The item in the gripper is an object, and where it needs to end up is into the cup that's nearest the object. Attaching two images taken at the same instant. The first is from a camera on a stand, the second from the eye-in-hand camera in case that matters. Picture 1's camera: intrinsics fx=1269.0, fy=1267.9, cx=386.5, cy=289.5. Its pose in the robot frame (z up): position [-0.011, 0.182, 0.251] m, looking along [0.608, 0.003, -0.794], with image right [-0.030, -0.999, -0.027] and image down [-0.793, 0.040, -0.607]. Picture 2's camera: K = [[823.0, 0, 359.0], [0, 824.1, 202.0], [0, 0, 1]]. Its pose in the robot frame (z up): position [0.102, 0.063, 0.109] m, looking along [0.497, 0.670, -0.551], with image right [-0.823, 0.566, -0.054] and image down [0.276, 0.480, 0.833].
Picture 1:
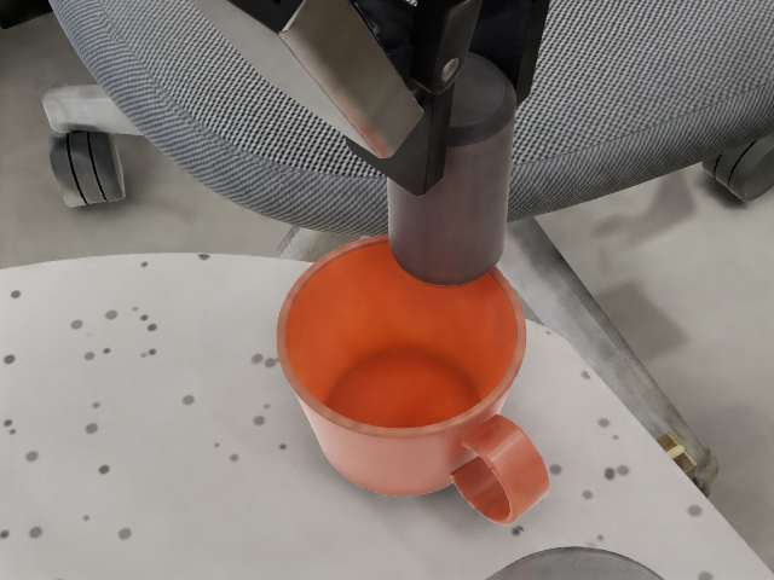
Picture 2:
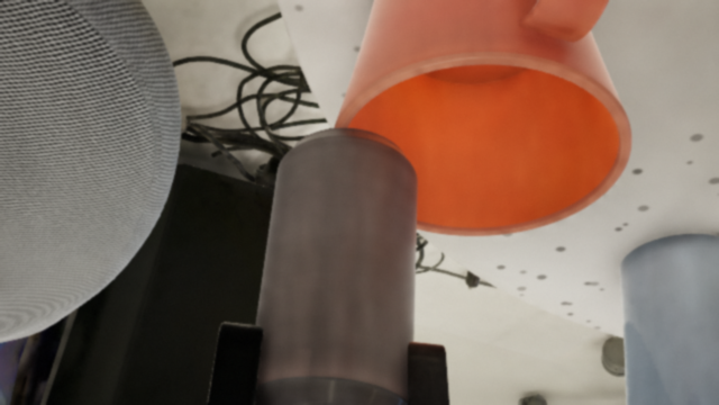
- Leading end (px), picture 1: (446, 249)
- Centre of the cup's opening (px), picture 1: (400, 328)
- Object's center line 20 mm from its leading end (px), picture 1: (447, 194)
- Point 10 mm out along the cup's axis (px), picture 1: (400, 302)
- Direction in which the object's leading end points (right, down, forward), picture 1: [0.02, 0.61, 0.79]
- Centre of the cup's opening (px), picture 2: (477, 160)
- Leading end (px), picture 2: (348, 164)
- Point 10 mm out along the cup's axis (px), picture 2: (479, 203)
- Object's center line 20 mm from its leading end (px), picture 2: (341, 251)
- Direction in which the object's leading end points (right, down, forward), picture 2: [0.06, -0.83, 0.55]
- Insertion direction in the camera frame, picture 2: [0.05, -0.83, 0.55]
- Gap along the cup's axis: 0.1 mm
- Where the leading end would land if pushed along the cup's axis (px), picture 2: (348, 164)
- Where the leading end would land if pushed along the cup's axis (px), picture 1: (446, 250)
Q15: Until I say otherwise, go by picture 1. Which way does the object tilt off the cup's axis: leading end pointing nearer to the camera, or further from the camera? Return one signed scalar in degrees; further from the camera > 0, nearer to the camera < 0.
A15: -0.1
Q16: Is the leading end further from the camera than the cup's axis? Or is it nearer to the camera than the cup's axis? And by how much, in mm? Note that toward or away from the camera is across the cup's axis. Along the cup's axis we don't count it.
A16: 23.2 mm further
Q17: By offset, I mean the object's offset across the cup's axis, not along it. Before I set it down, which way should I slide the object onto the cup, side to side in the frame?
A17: Left
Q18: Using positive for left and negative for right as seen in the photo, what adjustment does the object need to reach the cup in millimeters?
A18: +11.0 mm
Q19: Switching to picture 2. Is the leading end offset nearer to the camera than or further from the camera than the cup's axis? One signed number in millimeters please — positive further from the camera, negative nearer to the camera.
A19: +2.0
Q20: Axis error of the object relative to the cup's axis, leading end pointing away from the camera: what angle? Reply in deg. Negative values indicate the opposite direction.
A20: +0.2
